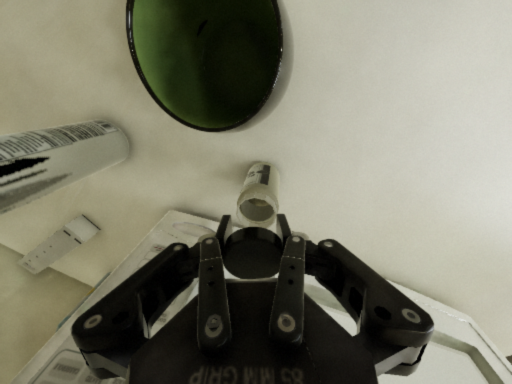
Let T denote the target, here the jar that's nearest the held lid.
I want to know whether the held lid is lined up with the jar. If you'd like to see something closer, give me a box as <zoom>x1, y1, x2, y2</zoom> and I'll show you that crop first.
<zoom>190, 180, 300, 290</zoom>
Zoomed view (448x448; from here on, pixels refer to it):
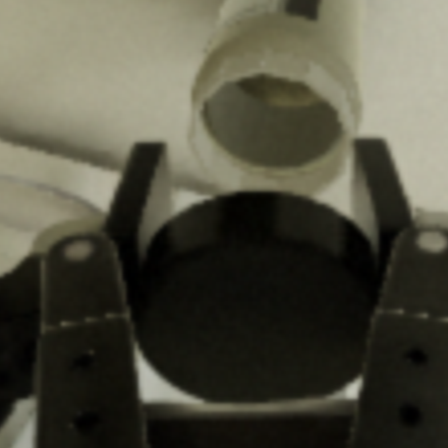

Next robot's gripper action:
Swing the held lid's rear end 7° to the left, pivoting on its leading end. Shift the held lid 3.5 mm to the left and 2.1 mm toward the viewer. Then guide it straight on.

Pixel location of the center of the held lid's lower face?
(260, 280)

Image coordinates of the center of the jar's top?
(269, 140)

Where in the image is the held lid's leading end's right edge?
(377, 292)

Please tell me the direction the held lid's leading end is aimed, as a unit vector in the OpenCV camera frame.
[0.00, -0.51, 0.86]

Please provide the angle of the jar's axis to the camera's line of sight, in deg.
36°

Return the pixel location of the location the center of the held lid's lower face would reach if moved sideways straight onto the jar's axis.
(243, 268)

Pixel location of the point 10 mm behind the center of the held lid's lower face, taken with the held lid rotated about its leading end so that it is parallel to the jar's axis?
(252, 323)

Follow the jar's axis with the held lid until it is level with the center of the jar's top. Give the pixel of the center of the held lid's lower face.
(282, 151)
